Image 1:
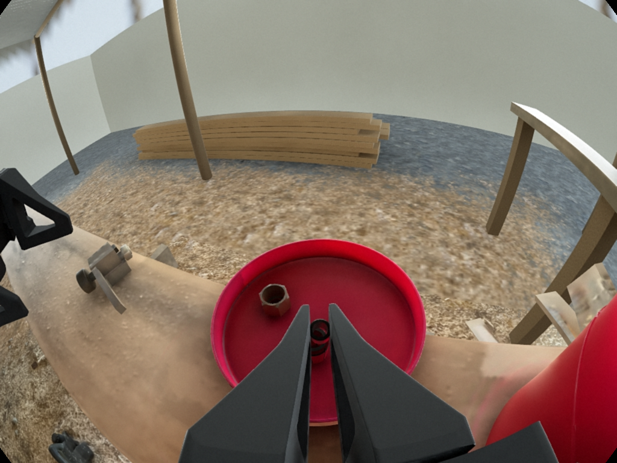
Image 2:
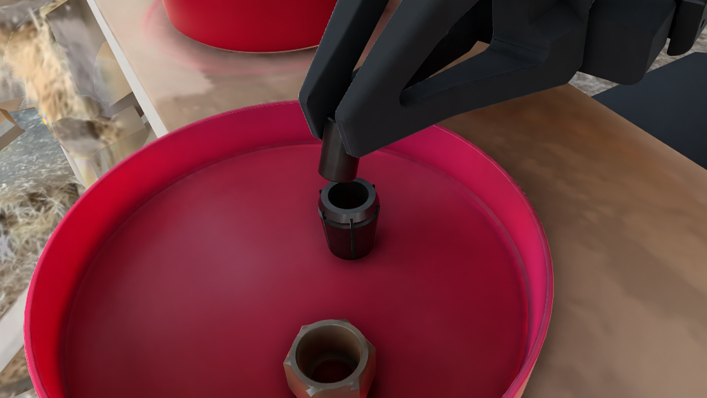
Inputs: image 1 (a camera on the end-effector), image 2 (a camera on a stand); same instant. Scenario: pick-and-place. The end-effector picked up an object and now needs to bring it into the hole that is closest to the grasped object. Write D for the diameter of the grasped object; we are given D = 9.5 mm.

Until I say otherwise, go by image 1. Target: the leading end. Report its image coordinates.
(320, 334)
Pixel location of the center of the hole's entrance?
(313, 338)
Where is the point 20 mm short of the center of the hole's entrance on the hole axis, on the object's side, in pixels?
(310, 318)
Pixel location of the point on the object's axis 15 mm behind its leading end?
(320, 329)
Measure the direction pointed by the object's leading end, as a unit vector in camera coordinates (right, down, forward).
[0.04, 0.51, 0.86]
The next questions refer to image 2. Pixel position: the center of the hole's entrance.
(348, 194)
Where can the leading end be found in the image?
(337, 174)
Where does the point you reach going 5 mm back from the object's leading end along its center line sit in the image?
(340, 156)
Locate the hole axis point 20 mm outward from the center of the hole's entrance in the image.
(344, 130)
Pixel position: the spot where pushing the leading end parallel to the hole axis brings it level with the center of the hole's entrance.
(338, 188)
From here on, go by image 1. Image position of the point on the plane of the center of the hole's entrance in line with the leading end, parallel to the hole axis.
(320, 338)
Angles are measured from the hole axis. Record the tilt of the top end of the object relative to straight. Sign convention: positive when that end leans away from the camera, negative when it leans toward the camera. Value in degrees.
-20°
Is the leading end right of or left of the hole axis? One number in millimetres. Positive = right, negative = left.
4
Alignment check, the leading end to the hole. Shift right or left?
Left
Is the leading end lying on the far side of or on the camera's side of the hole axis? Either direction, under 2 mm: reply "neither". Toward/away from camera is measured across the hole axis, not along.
neither
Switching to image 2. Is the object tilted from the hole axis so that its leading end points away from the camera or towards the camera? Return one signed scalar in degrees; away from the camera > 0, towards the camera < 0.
-16
